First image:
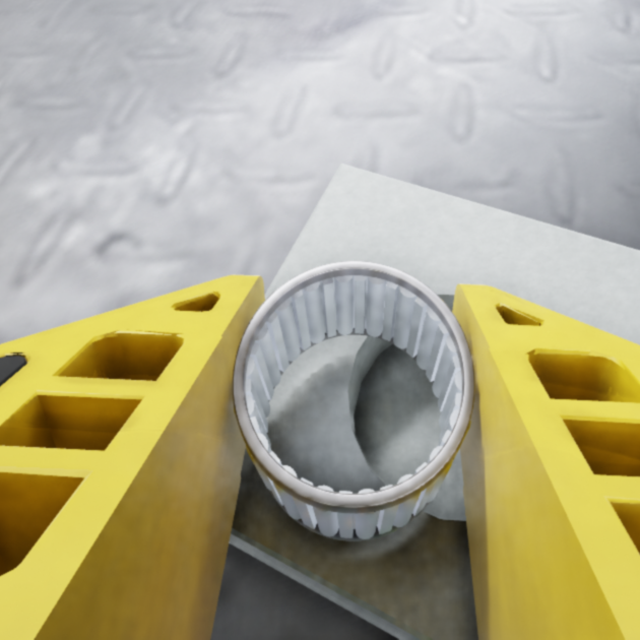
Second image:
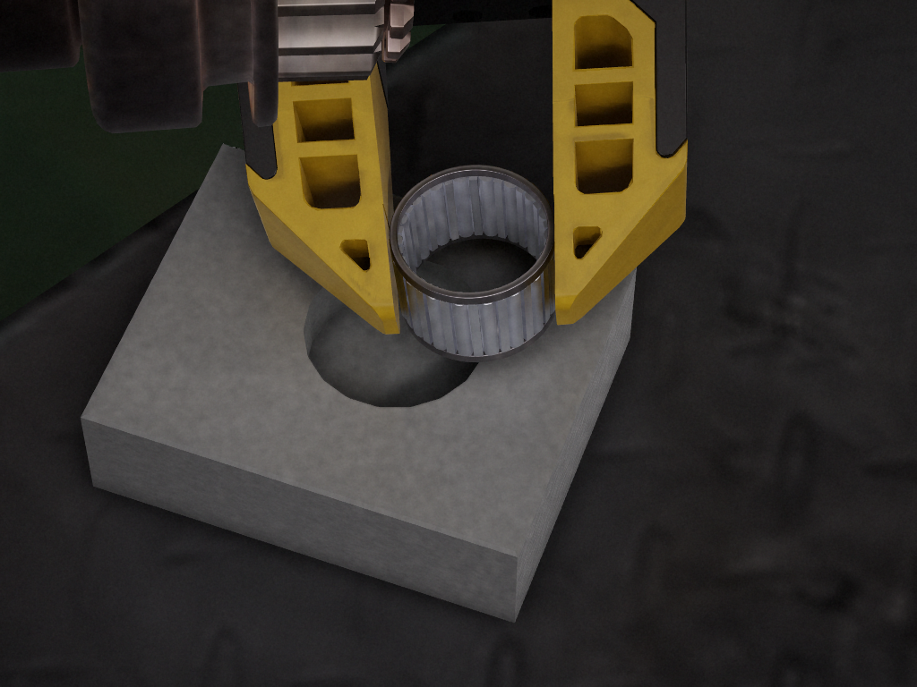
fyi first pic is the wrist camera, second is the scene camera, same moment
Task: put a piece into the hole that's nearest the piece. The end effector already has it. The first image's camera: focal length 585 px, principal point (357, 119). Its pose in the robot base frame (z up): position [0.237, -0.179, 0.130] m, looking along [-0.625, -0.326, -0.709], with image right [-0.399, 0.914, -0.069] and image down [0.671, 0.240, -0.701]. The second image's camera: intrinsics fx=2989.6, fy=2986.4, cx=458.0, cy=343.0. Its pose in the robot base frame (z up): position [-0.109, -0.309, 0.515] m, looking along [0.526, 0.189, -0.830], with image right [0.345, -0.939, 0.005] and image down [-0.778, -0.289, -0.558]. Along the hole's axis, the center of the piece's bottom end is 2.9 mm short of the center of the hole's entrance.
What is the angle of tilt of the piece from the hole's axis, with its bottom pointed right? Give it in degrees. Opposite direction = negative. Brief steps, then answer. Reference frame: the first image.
Bottom at (354, 421)
20 mm back along its center line: (353, 373)
If it were straight, that would be at (343, 372)
The difference has a component of 10.3 px right
At about 7.33 px/mm, that's 10.3 / 7.33 = 1.4 mm
Its top leans asin(1.4 / 20) = 4° that way, so its bottom points left
Answer: -4

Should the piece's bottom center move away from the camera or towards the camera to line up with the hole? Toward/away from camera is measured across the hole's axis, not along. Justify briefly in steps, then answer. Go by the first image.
The first image: bottom at (354, 421), hole at (455, 393)
The second image: bottom at (479, 297), hole at (395, 330)
Let g be the gap along the axis, d the offset away from the first image's camera, and s the offset to the right in the first image
s ≈ -16.7 mm
In the first image it looks -7.5 mm out along the axis: 0.34 g + 0.92 d + 0.21 s = -7.5
In the second image it looks 6.2 mm out along the axis: 0.56 g - 0.83 d = 6.2
Solving: g = 3.0 mm, d = -5.4 mm
Answer: Away

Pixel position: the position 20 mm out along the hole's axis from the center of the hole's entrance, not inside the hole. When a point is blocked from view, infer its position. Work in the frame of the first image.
(462, 342)

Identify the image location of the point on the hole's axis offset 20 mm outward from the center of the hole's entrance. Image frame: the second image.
(394, 272)

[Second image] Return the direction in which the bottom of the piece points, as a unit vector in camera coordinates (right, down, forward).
[0.07, 0.56, 0.83]

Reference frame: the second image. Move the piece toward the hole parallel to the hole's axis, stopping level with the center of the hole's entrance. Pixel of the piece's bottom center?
(479, 305)

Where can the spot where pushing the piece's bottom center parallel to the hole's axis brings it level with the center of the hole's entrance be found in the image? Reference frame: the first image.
(355, 427)
